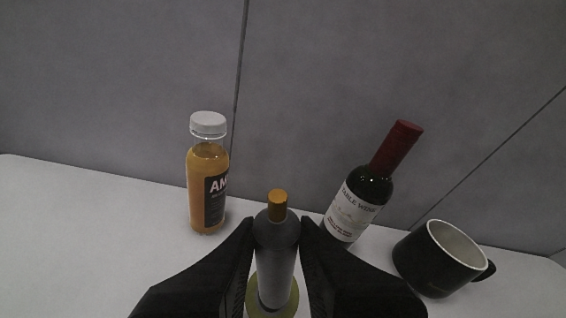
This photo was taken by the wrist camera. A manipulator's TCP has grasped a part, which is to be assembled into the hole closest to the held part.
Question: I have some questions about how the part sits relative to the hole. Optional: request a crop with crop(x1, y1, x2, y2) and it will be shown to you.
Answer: crop(220, 208, 330, 318)
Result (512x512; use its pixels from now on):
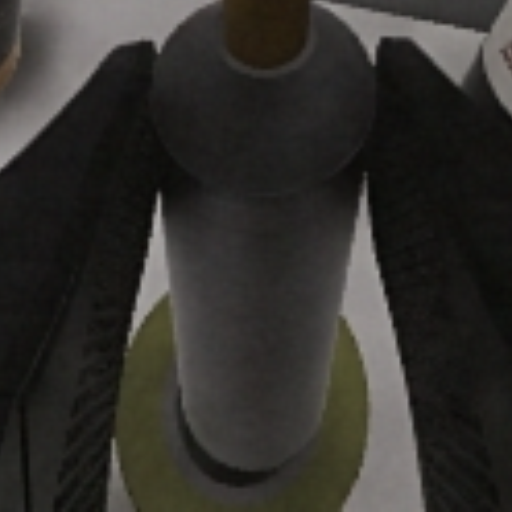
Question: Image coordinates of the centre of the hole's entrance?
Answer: [243, 400]
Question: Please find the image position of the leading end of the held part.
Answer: [254, 382]
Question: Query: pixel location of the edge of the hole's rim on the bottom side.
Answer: [240, 487]
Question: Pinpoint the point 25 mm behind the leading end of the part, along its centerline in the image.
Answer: [255, 328]
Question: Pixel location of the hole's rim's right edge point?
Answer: [309, 400]
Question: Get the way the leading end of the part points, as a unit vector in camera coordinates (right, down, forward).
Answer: [-0.04, 0.80, 0.59]
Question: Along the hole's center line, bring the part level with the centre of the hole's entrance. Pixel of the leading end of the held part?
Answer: [252, 398]
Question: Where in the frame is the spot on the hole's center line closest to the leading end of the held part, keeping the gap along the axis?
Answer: [243, 384]
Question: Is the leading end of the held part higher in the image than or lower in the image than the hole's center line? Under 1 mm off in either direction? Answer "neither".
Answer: neither
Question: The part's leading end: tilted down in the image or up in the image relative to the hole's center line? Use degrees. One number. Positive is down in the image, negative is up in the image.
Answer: 11
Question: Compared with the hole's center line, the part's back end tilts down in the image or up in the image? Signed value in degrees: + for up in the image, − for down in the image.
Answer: 11
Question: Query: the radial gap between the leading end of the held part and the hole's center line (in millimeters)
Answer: 2.0 mm
